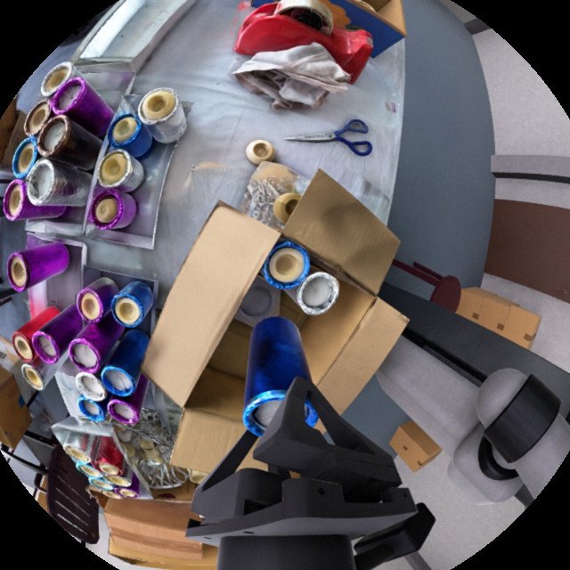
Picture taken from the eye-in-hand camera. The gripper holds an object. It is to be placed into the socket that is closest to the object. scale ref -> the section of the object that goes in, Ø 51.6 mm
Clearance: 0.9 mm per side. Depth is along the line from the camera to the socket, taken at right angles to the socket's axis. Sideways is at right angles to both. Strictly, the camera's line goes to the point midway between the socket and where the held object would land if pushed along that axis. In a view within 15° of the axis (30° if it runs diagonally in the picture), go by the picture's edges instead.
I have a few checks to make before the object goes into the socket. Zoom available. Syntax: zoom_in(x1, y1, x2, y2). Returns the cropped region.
zoom_in(190, 270, 360, 440)
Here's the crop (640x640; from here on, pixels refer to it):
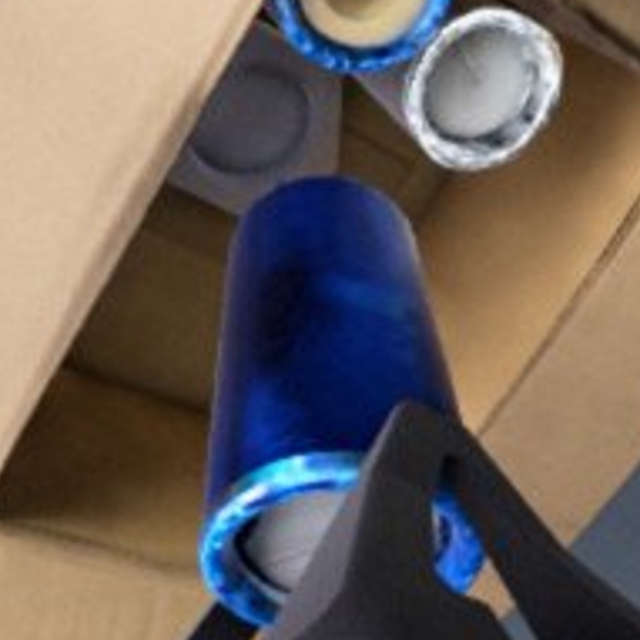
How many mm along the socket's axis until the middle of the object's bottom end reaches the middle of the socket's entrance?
Unclear at this size: about 79 to 114 mm. A closer look would help.
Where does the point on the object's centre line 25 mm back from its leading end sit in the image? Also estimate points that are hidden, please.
(326, 305)
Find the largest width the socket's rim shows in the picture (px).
135
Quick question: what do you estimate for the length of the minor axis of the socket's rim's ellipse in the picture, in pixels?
124
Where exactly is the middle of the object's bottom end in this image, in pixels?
(322, 254)
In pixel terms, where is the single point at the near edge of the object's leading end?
(284, 180)
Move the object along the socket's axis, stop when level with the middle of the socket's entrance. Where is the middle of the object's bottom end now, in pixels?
(251, 121)
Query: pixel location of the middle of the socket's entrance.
(252, 127)
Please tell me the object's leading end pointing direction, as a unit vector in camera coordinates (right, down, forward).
[-0.07, -0.32, 0.95]
